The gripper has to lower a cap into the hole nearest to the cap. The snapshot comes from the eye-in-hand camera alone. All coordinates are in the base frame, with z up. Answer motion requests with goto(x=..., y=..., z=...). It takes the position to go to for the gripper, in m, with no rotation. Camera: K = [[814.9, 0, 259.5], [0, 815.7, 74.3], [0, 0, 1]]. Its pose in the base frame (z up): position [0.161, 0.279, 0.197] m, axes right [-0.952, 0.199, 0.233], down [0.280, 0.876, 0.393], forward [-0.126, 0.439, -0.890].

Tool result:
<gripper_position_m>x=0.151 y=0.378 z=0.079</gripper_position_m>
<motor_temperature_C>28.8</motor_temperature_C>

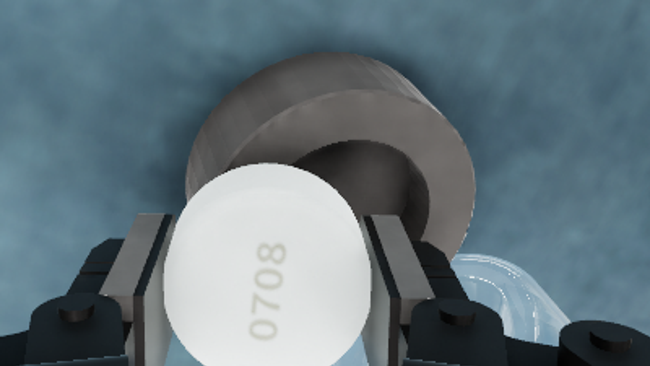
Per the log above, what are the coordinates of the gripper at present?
x=0.151 y=0.378 z=0.079
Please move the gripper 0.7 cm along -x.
goto(x=0.144, y=0.378, z=0.079)
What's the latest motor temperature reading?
28.8 C
